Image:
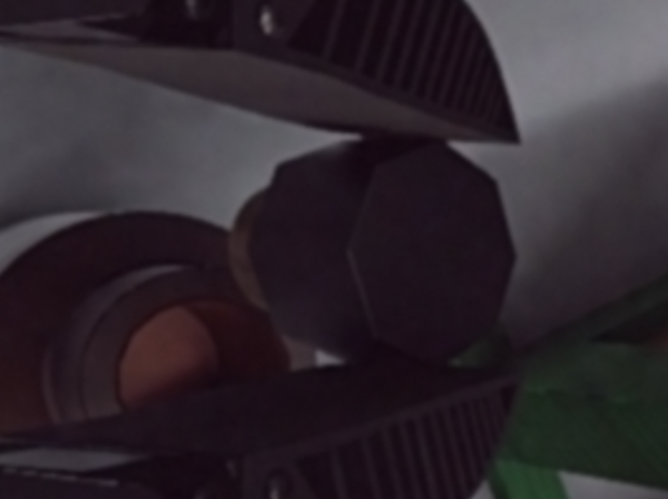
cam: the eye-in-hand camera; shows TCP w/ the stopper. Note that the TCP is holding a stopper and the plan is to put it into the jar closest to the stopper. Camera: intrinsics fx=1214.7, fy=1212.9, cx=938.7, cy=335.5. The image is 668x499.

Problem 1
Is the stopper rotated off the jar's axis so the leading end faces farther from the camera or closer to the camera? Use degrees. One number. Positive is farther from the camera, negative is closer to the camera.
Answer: -17
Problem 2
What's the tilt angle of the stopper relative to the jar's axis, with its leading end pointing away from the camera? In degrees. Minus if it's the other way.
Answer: -17
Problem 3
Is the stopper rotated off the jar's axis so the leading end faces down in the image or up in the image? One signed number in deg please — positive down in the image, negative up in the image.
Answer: +1
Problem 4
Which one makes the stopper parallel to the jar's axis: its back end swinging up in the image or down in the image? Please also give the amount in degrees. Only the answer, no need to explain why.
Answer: Down, 1°
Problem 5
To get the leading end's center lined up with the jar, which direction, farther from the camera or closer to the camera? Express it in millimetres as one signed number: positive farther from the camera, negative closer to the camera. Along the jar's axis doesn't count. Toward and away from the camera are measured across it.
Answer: -2.3
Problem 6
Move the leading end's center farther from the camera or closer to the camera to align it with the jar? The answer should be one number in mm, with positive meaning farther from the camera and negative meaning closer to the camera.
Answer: -2.3
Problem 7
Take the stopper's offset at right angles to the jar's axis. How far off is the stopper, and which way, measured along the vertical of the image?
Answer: 20.2 mm toward the top
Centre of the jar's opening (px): (207, 376)
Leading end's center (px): (285, 249)
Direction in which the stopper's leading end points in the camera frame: [-0.94, -0.05, 0.35]
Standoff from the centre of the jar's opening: 17.1 mm
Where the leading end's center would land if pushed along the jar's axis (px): (234, 249)
